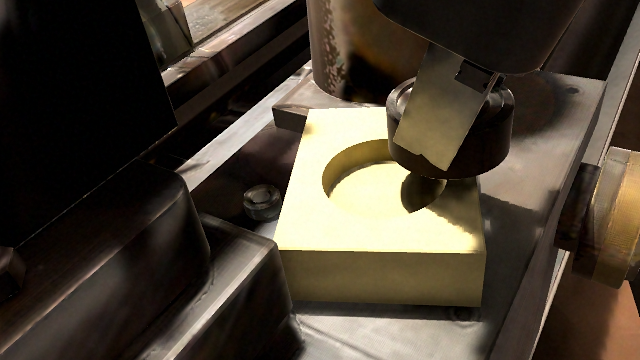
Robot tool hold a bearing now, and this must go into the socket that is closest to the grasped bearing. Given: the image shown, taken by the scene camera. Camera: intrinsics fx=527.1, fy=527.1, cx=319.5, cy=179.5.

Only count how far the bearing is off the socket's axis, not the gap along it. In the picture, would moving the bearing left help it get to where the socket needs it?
Yes

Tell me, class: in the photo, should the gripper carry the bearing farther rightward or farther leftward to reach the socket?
It should carry it farther leftward.

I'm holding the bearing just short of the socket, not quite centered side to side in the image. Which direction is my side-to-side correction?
Leftward.

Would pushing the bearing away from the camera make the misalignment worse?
Yes
